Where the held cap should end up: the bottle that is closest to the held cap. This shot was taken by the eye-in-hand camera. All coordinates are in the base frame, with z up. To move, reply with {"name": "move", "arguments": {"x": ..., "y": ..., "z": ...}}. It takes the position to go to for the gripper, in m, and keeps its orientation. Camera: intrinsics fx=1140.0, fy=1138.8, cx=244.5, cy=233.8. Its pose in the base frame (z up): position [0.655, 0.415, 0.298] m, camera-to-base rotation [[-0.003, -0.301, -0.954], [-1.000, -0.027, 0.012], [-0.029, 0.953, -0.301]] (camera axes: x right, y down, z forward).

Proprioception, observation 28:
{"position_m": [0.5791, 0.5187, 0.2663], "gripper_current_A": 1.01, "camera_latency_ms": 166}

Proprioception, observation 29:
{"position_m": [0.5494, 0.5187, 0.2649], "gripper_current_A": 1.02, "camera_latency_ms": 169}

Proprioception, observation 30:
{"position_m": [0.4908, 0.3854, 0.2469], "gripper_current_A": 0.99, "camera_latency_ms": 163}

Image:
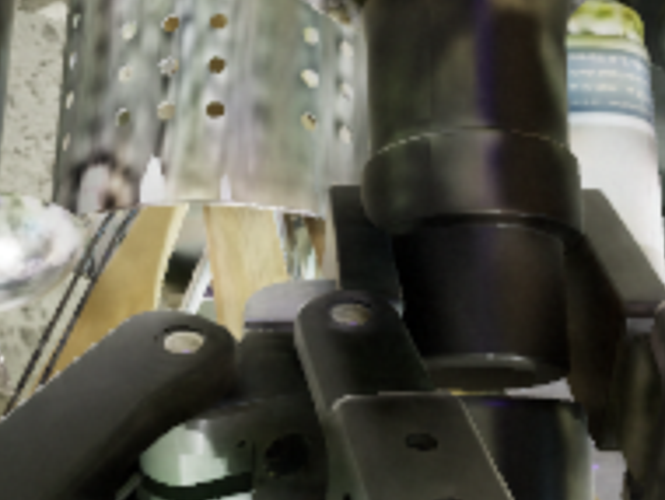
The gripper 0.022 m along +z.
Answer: {"name": "move", "arguments": {"x": 0.4908, "y": 0.3854, "z": 0.2689}}
